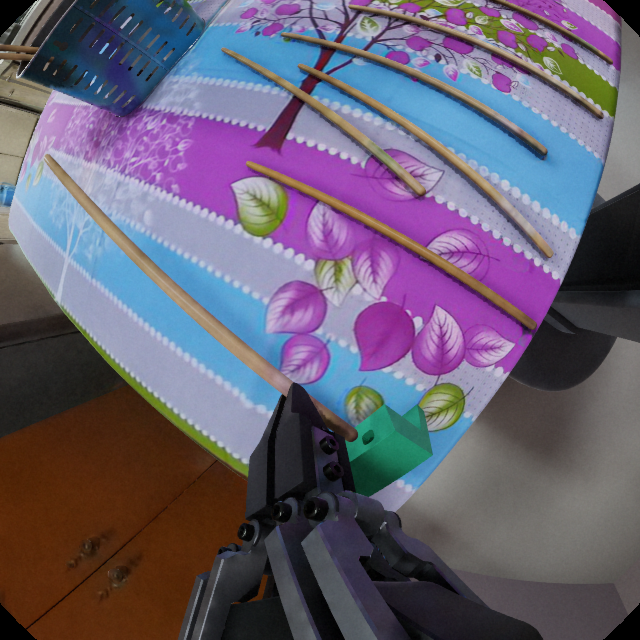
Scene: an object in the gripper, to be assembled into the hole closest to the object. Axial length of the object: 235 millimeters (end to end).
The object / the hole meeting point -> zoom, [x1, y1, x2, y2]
[300, 390, 400, 490]
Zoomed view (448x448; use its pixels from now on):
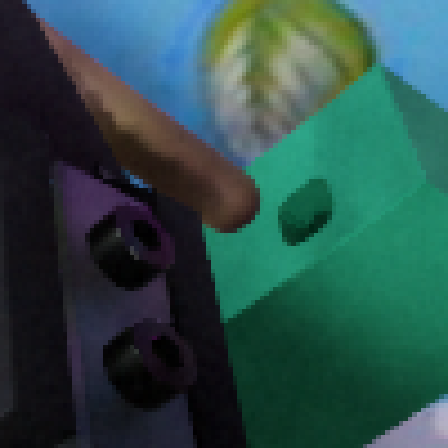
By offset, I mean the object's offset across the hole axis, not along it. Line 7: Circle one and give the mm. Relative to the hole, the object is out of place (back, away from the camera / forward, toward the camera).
Forward, toward the camera, 2.2 mm
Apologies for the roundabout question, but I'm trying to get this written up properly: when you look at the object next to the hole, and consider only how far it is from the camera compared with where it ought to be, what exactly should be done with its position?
Move it farther from the camera
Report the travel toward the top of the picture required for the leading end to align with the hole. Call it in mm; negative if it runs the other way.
+3.4
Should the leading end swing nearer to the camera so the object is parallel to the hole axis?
no
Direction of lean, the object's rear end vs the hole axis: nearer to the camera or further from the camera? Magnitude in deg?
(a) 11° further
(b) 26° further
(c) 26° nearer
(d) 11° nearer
a
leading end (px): (249, 215)
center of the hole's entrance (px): (305, 211)
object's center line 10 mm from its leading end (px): (179, 165)
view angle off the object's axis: 63°
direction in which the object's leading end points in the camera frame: [0.75, 0.64, 0.13]
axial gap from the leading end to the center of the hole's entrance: 8.3 mm
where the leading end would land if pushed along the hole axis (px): (299, 244)
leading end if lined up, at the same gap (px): (255, 181)
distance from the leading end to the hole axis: 4.1 mm
